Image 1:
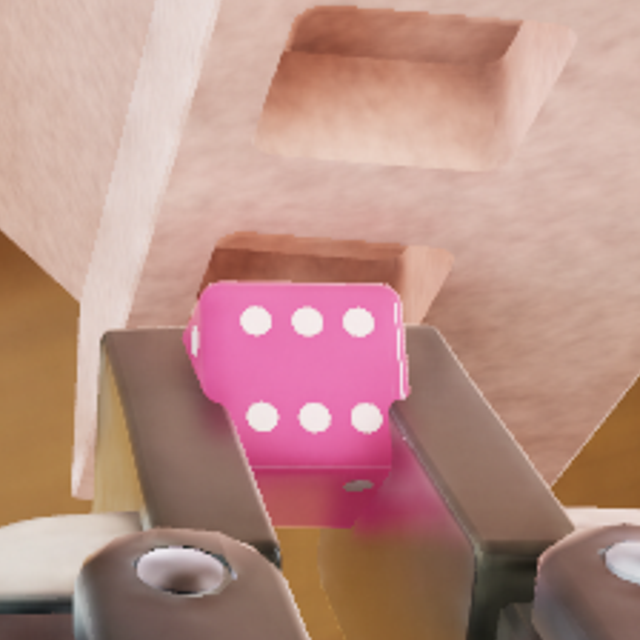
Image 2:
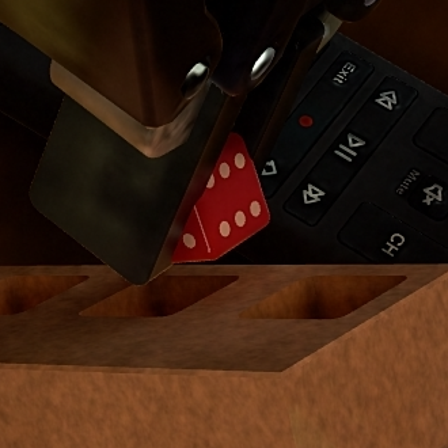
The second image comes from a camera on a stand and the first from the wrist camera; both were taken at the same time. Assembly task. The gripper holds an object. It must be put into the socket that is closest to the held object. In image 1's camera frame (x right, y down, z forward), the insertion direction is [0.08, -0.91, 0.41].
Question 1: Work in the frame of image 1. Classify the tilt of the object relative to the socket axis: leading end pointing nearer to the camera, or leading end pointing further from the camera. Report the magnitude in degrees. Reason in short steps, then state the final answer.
If it were straight, the object would be seen about 62° from end-on
It's seen about 67° from end-on
Its back end leans 67 - 62 = 5° further from the camera, so its leading end points nearer to the camera
=> nearer, 5°

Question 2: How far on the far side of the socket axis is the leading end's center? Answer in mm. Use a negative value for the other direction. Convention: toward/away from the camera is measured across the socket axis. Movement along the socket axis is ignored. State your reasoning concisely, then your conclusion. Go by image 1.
Image 1: leading end at x=281, y=315, socket at x=315, y=295
Image 2: leading end at x=208, y=246, socket at x=159, y=295
Let g be the gap along the axis, d the offset away from image 1's camera, and s the offset to the right in image 1
s ≈ -2.4 mm
In image 1 it looks 1.4 mm out along the axis: 0.88 g + 0.47 d = 1.4
In image 2 it looks 8.0 mm across the axis (right is positive): -0.86 d - 0.51 s = 8.0
Solving: g = 5.8 mm, d = -7.9 mm
=> -7.9

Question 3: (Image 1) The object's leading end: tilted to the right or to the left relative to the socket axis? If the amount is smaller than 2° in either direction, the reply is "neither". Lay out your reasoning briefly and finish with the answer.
Leading end at x=281, y=315
10 mm back along its center line: x=291, y=446
If it were straight, that would be at x=280, y=442
The difference has a component of 10.4 px to the right
At about 14.6 px/mm, that's 10.4 / 14.6 = 0.7 mm
Its back end leans asin(0.7 / 10) = 4° that way, so its leading end points to the left
=> left

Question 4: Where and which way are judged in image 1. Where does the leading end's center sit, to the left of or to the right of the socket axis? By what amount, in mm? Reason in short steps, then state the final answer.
Leading end at x=281, y=315, socket at x=315, y=295
Gap along the axis ≈ 5.8 mm
Pushed straight in, it lands at x=281, y=244
Its miss has a component of 33.7 px to the left
Scale that way ≈ 13.78 px/mm
Offset = 33.7 / 13.78 = 2.4 mm
=> left, 2.4 mm

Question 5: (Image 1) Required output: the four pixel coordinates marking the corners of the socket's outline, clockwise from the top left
x=219, y=229, x=461, y=249, x=401, y=356, x=181, y=338

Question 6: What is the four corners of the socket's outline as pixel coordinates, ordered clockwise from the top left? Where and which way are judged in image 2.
x=72, y=315, x=150, y=275, x=246, y=275, x=169, y=317

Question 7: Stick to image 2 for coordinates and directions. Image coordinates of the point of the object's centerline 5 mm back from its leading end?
x=197, y=212

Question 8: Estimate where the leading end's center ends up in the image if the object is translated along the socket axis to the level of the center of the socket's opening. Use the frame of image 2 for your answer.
x=217, y=286
